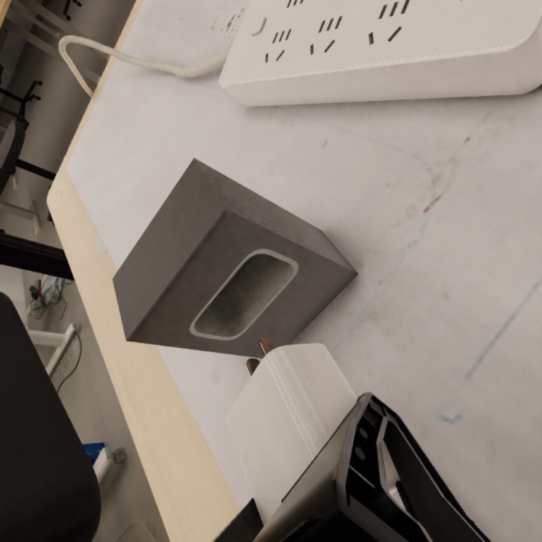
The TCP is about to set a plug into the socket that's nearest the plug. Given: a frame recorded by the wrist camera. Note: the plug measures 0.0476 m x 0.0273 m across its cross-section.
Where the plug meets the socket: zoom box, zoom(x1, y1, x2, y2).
zoom(100, 252, 390, 542)
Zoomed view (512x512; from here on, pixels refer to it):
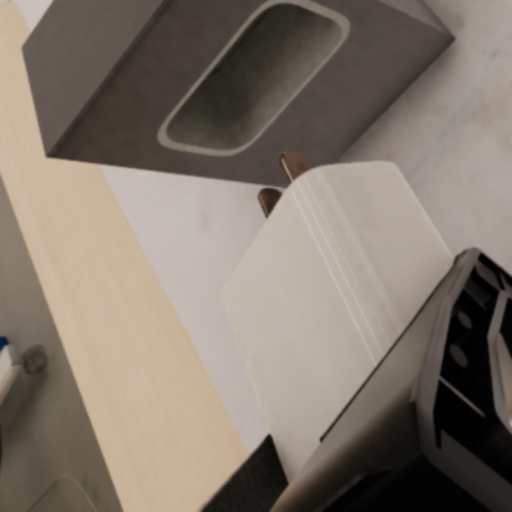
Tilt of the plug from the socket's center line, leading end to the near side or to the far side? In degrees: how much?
far side, 1°
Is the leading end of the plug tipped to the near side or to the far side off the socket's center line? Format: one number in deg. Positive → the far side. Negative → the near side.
1
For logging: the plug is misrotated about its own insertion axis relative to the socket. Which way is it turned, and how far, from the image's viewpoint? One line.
counterclockwise 16 degrees
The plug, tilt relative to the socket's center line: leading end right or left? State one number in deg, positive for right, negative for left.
1
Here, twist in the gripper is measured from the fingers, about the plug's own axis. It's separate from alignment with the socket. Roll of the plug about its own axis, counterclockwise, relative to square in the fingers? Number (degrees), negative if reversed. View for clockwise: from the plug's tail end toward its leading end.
16
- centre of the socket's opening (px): (254, 83)
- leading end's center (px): (277, 170)
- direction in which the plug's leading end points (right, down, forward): [-0.39, -0.65, 0.65]
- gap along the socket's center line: 25.6 mm
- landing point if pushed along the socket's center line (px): (237, 91)
